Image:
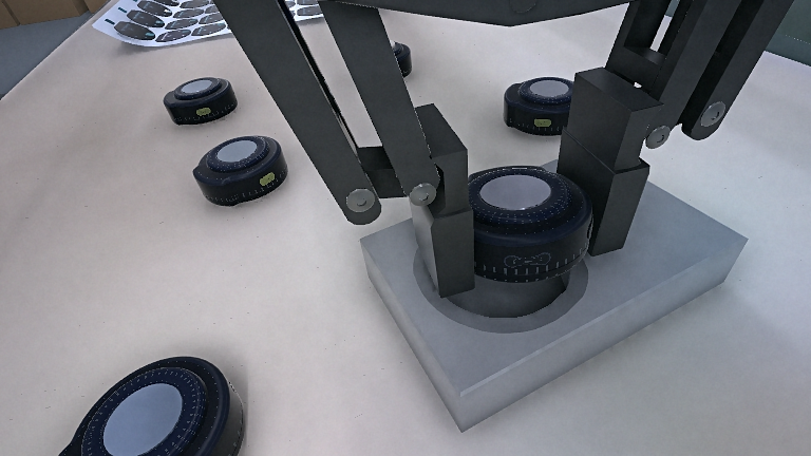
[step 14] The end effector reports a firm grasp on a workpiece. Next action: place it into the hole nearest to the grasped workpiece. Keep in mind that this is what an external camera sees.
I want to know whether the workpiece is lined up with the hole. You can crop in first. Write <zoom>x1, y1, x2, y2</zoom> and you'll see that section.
<zoom>380, 140, 690, 450</zoom>
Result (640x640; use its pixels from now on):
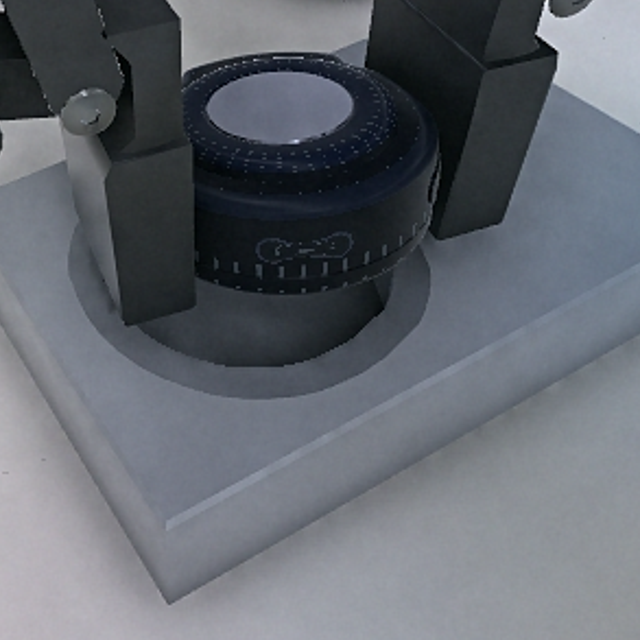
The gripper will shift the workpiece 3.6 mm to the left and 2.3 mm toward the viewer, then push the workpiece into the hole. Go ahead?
No. Tilt the workpiece's back end 4° to the right and 7° toward the viewer, pivoting on its bottom. Then make that move, and slide it straight in.
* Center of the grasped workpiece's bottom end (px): [278, 200]
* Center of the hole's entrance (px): [241, 245]
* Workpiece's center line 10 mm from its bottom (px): [277, 118]
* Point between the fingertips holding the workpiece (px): [280, 197]
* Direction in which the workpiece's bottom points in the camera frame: [0.15, 0.83, 0.54]
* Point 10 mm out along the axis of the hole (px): [244, 176]
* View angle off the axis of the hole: 44°
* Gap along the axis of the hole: 4.9 mm
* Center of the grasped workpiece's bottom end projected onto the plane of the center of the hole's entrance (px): [275, 232]
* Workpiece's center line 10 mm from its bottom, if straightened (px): [285, 126]
